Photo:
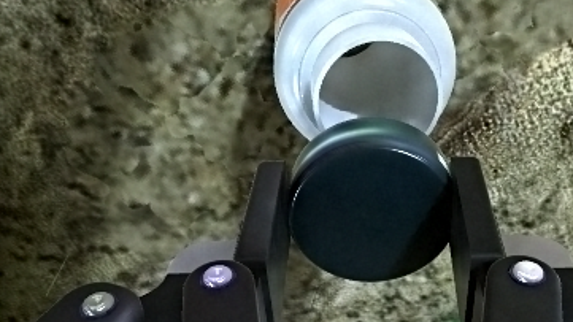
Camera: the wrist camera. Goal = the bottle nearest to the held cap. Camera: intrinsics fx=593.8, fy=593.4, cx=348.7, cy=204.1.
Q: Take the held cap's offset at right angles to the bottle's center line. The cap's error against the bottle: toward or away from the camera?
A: Away
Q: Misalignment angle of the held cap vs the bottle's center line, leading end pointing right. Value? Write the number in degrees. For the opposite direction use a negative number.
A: +7
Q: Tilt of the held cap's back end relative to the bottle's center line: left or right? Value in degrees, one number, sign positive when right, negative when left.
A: -7
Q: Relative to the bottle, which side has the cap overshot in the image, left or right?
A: Left
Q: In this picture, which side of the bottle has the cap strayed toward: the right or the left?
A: It has strayed toward the left.
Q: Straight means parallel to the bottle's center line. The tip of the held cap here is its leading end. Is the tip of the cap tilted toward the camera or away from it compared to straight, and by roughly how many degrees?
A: Toward the camera, 3°
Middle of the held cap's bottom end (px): (370, 189)
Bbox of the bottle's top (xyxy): [313, 35, 443, 161]
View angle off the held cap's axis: 33°
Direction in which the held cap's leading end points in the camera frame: [-0.01, -0.56, 0.83]
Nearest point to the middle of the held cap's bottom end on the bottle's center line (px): (381, 109)
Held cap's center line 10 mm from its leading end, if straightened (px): (376, 208)
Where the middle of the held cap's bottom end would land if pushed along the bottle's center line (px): (368, 179)
